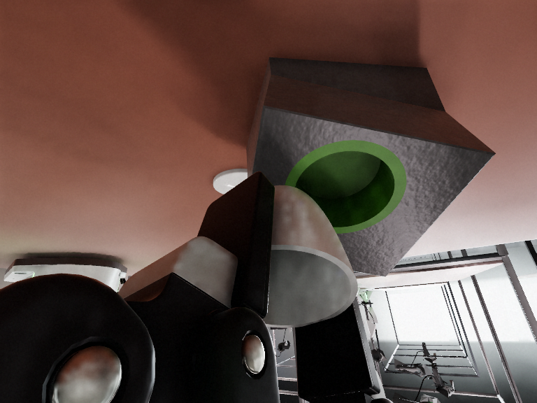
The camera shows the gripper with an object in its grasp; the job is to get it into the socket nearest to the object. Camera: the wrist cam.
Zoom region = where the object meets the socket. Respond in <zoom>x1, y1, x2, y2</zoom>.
<zoom>110, 73, 440, 403</zoom>
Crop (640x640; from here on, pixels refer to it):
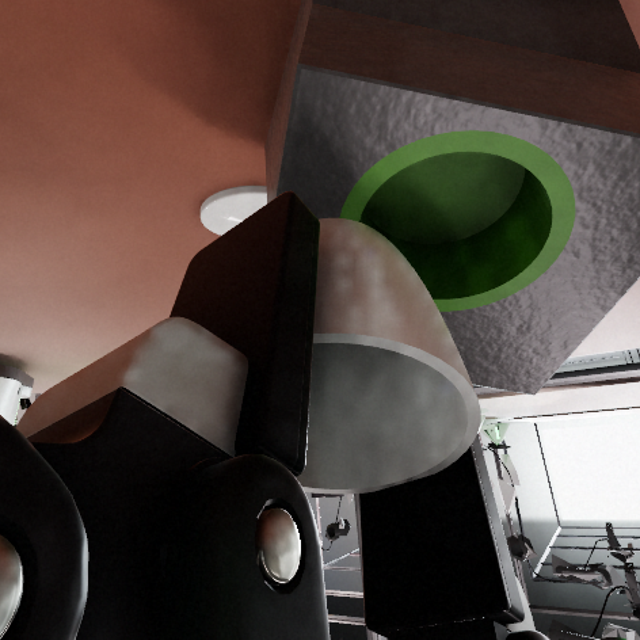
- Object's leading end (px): (332, 269)
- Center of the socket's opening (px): (451, 234)
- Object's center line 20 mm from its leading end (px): (332, 345)
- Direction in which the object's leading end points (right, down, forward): [0.04, -0.63, 0.78]
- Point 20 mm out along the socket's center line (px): (467, 300)
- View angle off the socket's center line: 40°
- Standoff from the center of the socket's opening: 12.3 mm
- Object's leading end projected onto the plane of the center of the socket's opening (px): (334, 232)
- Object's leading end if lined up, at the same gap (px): (460, 272)

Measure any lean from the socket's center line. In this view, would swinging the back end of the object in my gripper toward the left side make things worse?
No

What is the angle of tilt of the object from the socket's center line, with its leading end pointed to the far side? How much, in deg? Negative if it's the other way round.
1
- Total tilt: 3°
